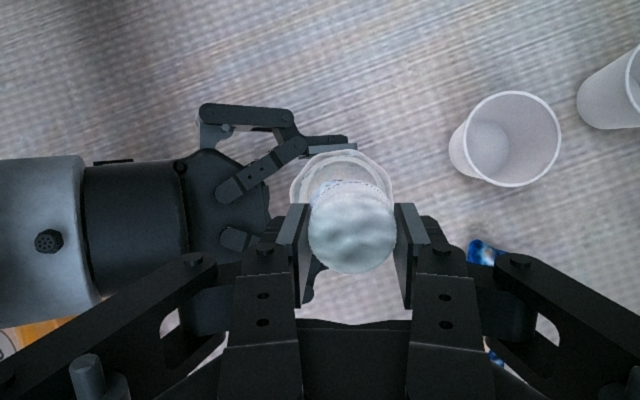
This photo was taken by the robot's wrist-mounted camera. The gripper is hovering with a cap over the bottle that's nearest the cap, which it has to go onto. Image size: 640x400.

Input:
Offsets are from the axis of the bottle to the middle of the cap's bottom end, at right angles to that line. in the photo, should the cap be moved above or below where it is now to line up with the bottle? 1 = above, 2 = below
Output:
1

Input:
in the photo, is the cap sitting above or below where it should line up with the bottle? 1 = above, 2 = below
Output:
2

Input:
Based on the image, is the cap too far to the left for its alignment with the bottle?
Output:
No

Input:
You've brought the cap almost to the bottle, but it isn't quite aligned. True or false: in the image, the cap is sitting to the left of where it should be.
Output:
False

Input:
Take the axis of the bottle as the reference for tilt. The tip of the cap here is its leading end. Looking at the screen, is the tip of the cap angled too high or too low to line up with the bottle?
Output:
Too high

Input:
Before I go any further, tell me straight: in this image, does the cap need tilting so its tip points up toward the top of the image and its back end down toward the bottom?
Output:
No

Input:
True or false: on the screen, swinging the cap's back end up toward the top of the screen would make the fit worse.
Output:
False
